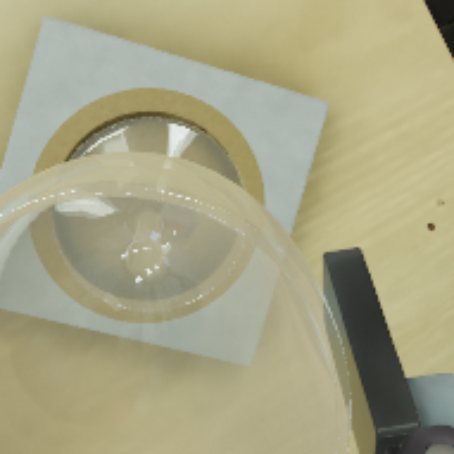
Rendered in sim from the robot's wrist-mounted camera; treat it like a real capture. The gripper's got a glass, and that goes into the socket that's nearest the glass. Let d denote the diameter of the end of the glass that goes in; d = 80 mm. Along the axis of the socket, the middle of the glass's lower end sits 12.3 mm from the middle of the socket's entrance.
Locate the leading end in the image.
[151, 215]
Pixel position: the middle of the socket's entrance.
[149, 207]
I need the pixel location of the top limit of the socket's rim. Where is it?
[148, 111]
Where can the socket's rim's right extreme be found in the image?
[243, 204]
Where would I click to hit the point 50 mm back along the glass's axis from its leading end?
[146, 238]
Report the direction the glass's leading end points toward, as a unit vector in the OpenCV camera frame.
[-0.05, -0.09, 0.99]
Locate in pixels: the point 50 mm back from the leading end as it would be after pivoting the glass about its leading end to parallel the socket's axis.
[166, 238]
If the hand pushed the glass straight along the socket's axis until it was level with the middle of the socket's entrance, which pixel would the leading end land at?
[148, 210]
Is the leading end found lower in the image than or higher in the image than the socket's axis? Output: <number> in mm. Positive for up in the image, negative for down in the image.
-1.6
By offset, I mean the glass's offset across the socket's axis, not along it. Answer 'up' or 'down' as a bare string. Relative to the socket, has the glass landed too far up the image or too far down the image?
down
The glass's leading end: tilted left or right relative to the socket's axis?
Right
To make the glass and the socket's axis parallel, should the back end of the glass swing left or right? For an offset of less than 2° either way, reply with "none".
Right
